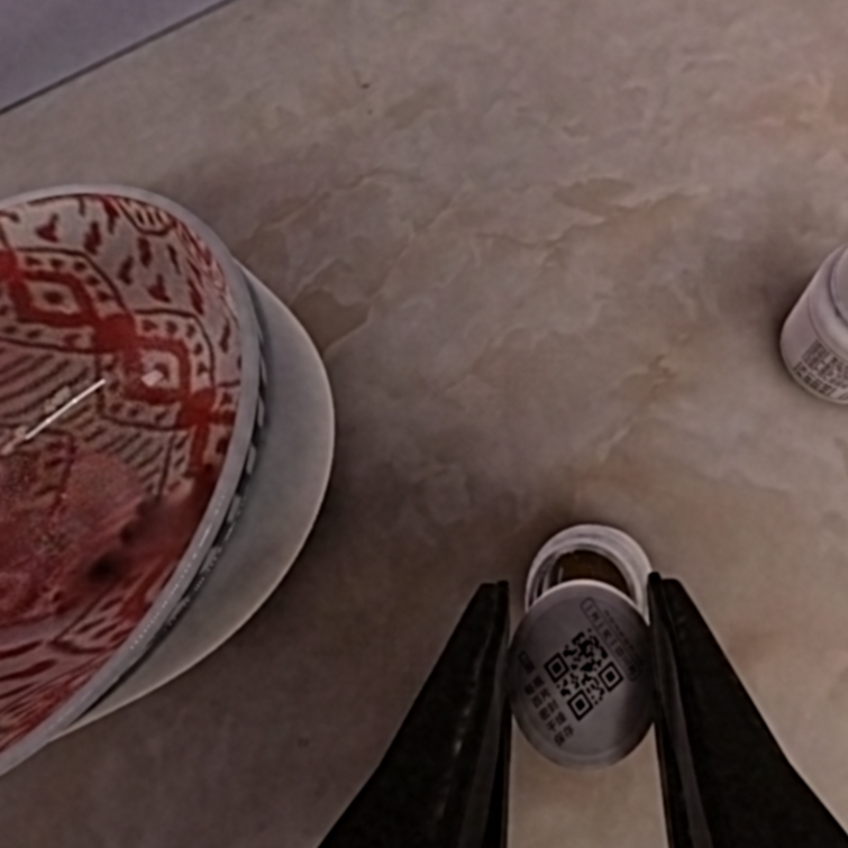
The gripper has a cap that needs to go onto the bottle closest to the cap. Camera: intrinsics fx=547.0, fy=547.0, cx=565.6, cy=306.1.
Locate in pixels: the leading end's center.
[584, 661]
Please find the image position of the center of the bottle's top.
[581, 604]
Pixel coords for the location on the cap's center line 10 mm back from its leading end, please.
[583, 670]
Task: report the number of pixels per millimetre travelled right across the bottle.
5.1
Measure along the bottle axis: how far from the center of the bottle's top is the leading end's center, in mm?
Hard to tell from nearly end-on: about 0 to 9 mm. A side view would help.
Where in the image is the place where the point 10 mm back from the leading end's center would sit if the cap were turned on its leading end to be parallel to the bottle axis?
[577, 675]
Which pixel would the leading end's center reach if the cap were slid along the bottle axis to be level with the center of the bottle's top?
[588, 654]
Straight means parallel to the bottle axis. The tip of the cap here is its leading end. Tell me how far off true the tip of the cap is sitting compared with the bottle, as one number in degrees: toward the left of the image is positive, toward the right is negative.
5°
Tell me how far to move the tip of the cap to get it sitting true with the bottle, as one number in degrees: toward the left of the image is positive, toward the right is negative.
-5°
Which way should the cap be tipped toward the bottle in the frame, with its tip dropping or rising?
rising
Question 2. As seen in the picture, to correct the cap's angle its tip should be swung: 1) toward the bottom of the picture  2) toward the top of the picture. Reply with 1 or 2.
2
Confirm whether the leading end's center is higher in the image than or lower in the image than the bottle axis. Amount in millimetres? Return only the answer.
8.4 mm lower
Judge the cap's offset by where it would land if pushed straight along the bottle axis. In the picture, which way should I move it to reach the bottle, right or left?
left
